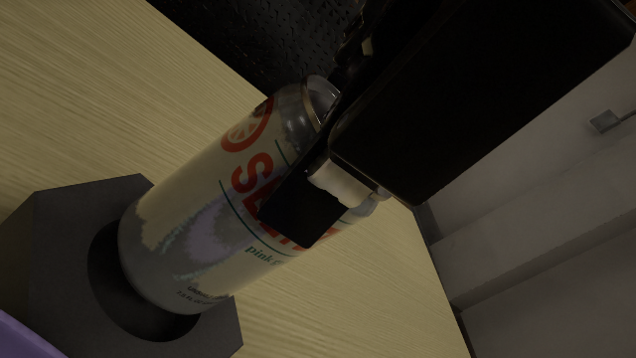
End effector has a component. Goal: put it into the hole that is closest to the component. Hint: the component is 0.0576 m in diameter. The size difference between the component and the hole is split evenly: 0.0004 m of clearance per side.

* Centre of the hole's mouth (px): x=151, y=276
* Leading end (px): x=163, y=261
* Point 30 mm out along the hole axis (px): x=197, y=243
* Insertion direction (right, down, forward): [-0.76, 0.53, 0.37]
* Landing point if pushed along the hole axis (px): x=160, y=263

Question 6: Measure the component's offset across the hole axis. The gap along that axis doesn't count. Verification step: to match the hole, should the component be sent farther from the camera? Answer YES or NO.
NO

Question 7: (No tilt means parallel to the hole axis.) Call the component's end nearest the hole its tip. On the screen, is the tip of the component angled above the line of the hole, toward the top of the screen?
Yes

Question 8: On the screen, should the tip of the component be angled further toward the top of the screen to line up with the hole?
No
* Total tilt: 1.6°
